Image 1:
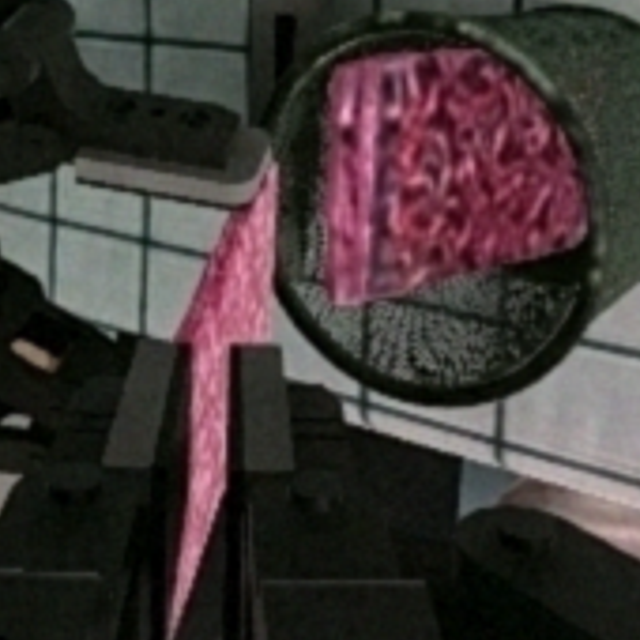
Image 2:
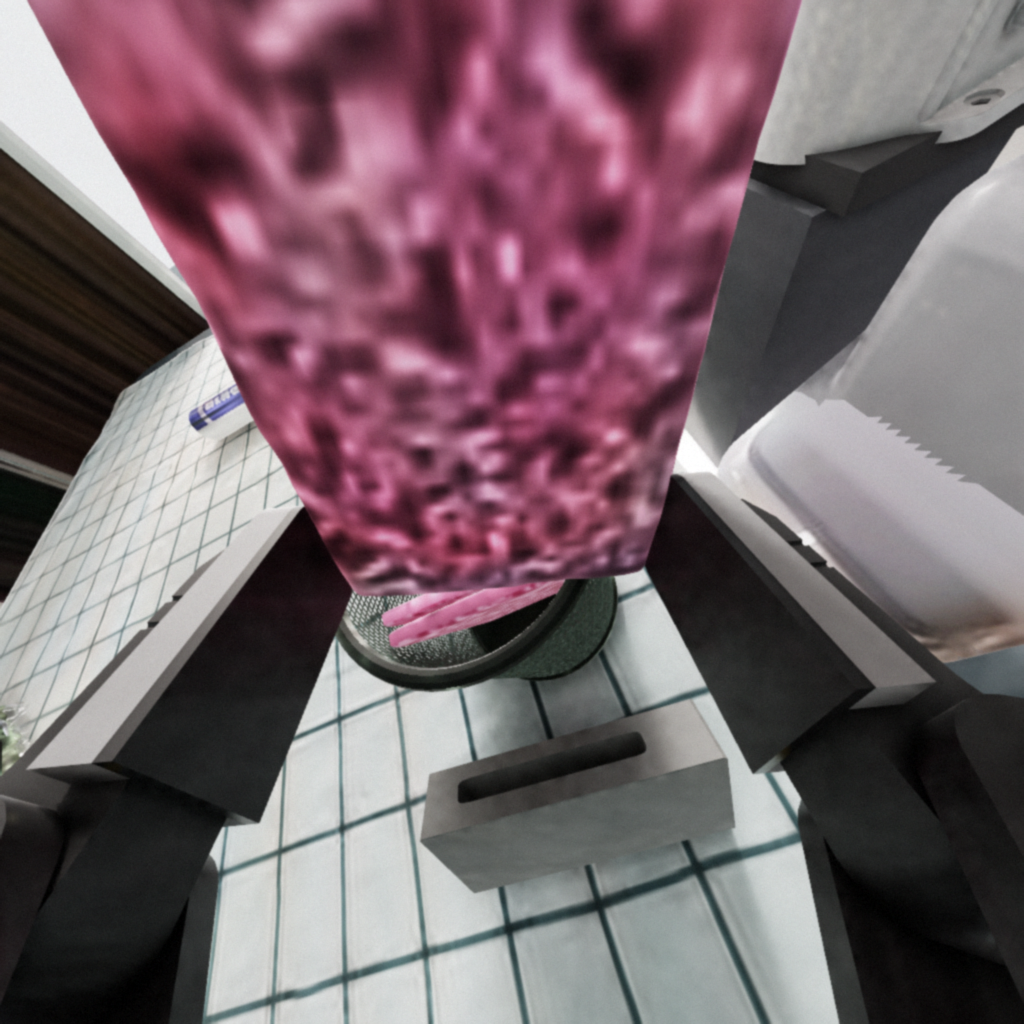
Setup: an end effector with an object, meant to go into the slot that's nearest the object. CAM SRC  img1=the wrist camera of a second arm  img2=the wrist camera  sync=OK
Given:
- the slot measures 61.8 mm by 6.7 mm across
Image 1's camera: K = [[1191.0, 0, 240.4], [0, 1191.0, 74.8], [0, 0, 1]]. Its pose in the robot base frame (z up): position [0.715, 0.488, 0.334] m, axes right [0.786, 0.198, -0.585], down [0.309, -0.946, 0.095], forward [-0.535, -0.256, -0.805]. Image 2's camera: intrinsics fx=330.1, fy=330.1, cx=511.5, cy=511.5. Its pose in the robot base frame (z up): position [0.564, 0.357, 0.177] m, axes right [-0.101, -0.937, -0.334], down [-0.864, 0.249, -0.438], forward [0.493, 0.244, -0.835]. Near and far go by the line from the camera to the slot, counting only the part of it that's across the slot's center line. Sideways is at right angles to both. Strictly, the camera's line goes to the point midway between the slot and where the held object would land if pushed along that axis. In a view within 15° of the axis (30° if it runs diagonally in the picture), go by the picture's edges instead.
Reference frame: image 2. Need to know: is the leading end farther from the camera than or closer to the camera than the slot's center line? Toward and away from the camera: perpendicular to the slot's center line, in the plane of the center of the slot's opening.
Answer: Closer
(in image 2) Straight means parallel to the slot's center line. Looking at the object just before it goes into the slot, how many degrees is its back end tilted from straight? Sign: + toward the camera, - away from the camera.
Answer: +16°
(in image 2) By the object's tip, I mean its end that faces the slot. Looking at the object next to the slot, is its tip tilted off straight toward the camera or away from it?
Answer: Its tip is tilted off away from the camera.
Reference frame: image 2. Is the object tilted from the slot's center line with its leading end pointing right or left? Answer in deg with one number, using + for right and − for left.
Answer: -10
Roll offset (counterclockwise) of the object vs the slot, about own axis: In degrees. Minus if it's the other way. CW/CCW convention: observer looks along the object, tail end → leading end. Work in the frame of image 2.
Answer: -3
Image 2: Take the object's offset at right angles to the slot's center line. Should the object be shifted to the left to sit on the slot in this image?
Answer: Yes
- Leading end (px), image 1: [264, 258]
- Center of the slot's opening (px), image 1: [282, 117]
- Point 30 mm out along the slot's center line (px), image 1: [280, 150]
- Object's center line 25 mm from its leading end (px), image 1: [236, 329]
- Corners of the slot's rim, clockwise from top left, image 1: [273, 12], [297, 13], [290, 217], [268, 217]
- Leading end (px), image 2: [502, 581]
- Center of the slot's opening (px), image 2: [548, 767]
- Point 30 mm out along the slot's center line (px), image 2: [517, 710]
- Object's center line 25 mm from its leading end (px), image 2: [489, 479]
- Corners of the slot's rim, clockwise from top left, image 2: [458, 780], [639, 729], [648, 752], [456, 805]
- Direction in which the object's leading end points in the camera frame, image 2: [0.07, 0.80, 0.60]
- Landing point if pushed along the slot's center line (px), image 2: [587, 767]
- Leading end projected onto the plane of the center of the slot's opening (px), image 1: [271, 156]
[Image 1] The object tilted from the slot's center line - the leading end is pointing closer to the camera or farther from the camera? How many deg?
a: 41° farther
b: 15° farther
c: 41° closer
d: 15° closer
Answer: d
